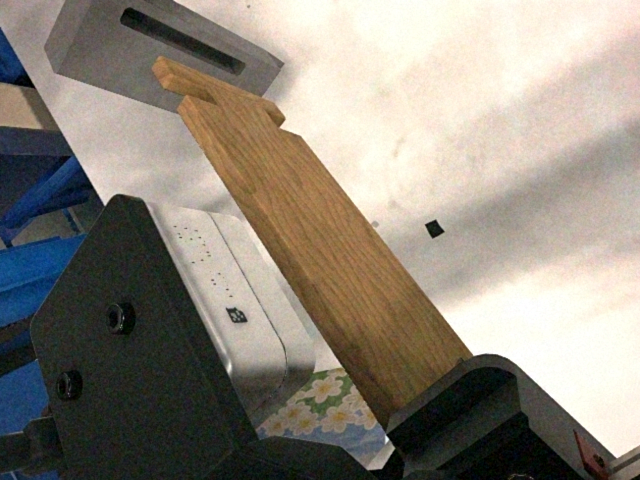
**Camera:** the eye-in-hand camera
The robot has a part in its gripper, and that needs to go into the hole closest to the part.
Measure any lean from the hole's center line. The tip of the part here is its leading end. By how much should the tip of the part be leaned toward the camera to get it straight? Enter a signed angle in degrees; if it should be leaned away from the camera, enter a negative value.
-3°
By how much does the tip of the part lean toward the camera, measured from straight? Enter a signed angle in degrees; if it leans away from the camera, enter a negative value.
3°
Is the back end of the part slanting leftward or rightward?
It slants rightward.
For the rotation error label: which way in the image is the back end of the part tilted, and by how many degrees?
Right, 2°
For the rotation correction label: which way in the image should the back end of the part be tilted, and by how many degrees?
Left, 2°
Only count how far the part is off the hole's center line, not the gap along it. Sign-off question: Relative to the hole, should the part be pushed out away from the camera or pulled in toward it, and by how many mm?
Out away from the camera, 1.7 mm
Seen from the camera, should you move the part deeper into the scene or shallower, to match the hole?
Deeper
